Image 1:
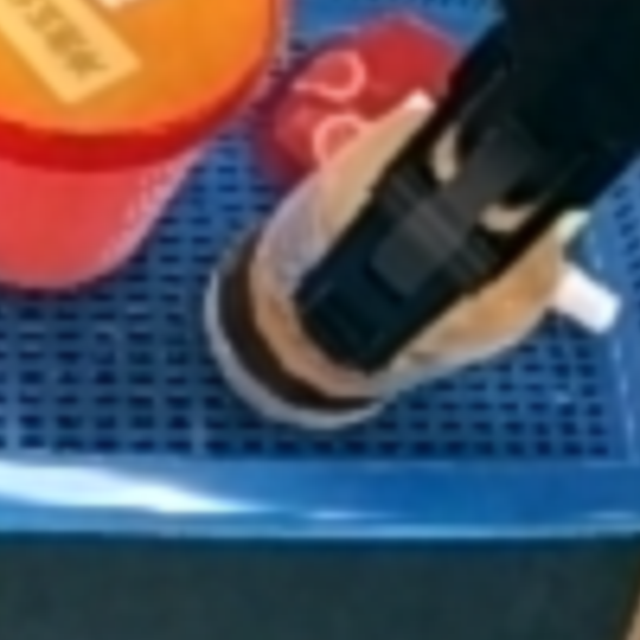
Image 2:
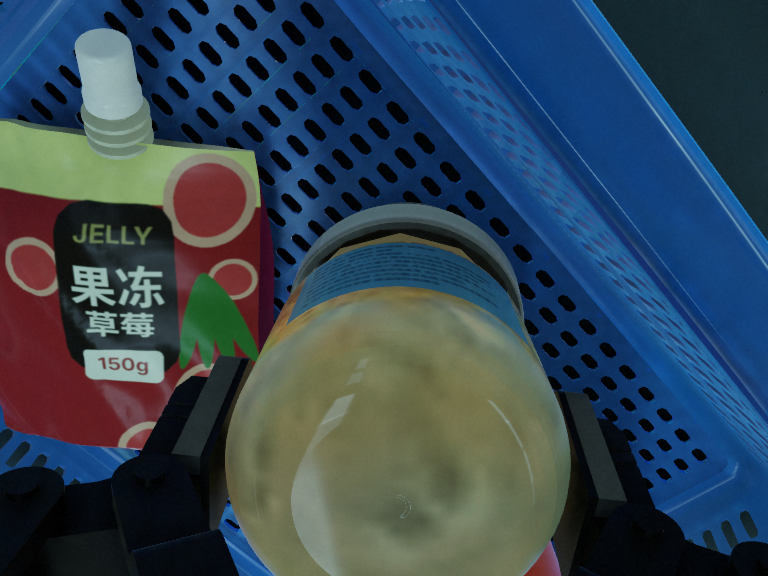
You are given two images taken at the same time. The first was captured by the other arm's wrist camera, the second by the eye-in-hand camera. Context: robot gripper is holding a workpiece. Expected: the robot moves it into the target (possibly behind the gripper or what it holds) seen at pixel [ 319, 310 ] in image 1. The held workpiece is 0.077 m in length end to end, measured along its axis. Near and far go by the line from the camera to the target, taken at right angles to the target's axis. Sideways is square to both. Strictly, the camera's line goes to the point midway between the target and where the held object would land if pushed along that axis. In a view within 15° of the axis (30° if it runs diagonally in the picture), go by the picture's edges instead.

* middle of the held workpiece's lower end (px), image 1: (343, 296)
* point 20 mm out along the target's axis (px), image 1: (339, 282)
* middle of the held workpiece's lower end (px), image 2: (400, 345)
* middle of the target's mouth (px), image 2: (404, 328)
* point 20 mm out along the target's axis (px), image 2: (402, 367)
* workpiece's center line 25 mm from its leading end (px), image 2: (399, 383)
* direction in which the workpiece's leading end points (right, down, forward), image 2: [0.03, -0.30, 0.95]
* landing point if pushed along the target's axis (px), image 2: (401, 318)
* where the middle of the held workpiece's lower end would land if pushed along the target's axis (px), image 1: (329, 315)

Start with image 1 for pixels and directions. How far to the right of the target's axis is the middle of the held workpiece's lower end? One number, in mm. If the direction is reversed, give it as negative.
3

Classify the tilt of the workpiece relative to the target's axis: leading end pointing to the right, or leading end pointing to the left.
left

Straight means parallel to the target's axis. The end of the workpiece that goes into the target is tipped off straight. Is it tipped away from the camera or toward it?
away

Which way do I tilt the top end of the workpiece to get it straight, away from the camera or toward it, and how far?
Away from the camera, 2 degrees
